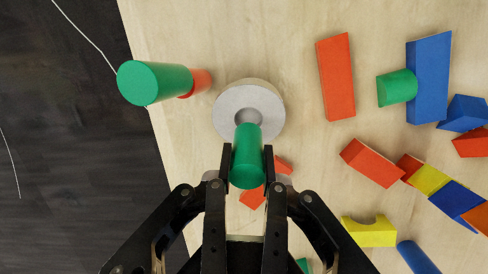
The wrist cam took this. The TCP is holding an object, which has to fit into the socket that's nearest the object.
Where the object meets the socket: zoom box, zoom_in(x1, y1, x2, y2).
zoom_in(200, 100, 310, 210)
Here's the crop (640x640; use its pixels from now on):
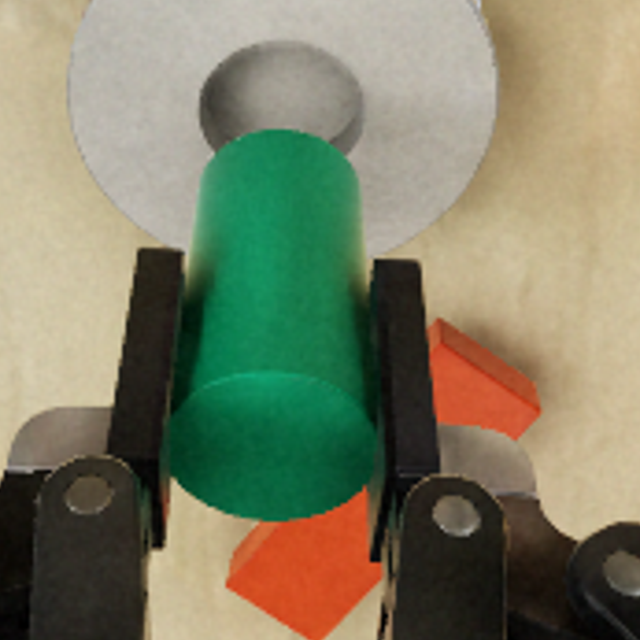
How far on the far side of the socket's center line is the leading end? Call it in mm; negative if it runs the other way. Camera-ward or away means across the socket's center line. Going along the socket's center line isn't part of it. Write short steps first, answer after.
Leading end at x=279, y=197, socket at x=281, y=114
Gap along the axis ≈ 21.2 mm
Pushed straight in, it lands at x=280, y=132
Its miss has a component of 17.5 px farther from the camera
Scale that way ≈ 4.34 px/mm
Offset = 17.5 / 4.34 = 4.0 mm
=> 4.0
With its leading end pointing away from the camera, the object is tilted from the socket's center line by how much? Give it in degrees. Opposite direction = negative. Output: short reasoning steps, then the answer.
Leading end at x=279, y=197
50 mm back along its center line: x=272, y=400
If it were straight, that would be at x=275, y=410
The difference has a component of 8.9 px closer to the camera
At about 4.79 px/mm, that's 8.9 / 4.79 = 1.9 mm
Its rear end leans asin(1.9 / 50) = 2° that way, so its leading end points farther from the camera
=> 2
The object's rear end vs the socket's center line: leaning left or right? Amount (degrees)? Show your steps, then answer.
Leading end at x=279, y=197
50 mm back along its center line: x=272, y=400
If it were straight, that would be at x=275, y=410
The difference has a component of 2.9 px left
At about 7.08 px/mm, that's 2.9 / 7.08 = 0.4 mm
Its rear end leans asin(0.4 / 50) = 0° that way
=> 0°
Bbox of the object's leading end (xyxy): [197, 127, 361, 262]
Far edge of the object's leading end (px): x=278, y=261
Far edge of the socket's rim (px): x=280, y=182
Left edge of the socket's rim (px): x=198, y=113
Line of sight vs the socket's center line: 33°
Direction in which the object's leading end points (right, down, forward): [0.04, -0.58, 0.81]
